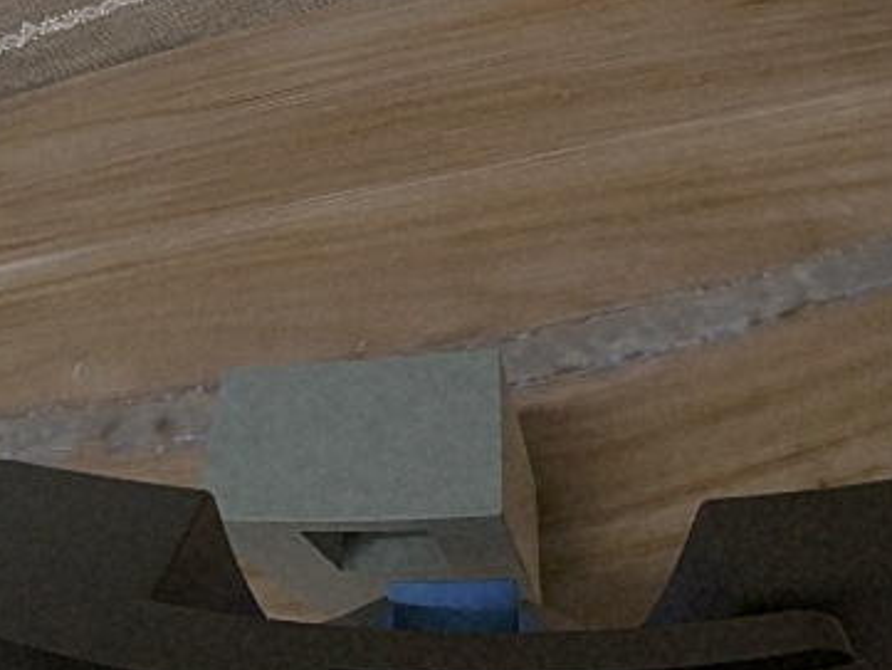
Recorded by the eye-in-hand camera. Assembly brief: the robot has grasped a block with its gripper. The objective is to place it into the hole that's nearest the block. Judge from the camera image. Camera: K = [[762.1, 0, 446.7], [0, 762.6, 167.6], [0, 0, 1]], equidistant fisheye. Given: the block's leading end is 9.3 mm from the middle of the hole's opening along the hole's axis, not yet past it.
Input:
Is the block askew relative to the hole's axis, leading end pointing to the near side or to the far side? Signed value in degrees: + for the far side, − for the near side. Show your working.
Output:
If it were straight, the block would be seen about 74° from end-on
It's seen about 76° from end-on
Its rear end leans 76 - 74 = 2° to the far side, so its leading end points to the near side
Final answer: -2
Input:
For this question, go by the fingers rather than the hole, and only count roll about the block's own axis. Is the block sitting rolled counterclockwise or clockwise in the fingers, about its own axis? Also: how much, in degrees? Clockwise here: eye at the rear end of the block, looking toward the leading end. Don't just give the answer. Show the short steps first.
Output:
Across its leading end, its midline runs from (402, 595) to (522, 592)
Square in the fingers, that would run from (401, 592) to (522, 594)
So it's rolled about 10° counterclockwise
Final answer: 10° counterclockwise
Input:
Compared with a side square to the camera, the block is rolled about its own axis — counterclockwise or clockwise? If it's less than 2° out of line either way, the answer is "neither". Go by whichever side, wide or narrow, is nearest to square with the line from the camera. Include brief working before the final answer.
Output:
Across its leading end, its midline runs from (402, 595) to (522, 592)
Square to the camera, that would run from (401, 592) to (522, 594)
So it's rolled about 9° counterclockwise
Final answer: Counterclockwise
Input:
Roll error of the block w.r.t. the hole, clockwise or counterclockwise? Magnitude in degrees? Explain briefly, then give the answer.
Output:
Across its leading end, its midline runs from (402, 595) to (522, 592)
Matched to the hole, that would run from (403, 595) to (522, 592)
So it's rolled about 1° clockwise
Final answer: 1° clockwise
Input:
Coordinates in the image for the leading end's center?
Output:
(461, 594)
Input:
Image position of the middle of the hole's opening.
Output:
(379, 552)
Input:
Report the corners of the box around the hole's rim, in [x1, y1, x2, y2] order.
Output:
[299, 529, 453, 571]
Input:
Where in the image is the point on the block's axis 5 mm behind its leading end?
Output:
(461, 616)
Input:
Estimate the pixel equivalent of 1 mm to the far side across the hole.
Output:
1.4
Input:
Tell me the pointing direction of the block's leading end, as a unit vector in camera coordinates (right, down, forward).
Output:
[0.03, -0.70, 0.72]
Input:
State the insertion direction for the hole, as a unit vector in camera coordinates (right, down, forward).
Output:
[0.02, -0.67, 0.74]
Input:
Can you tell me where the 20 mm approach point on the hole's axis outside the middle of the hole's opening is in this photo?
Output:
(374, 639)
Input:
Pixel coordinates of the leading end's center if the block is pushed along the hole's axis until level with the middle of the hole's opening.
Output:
(462, 555)
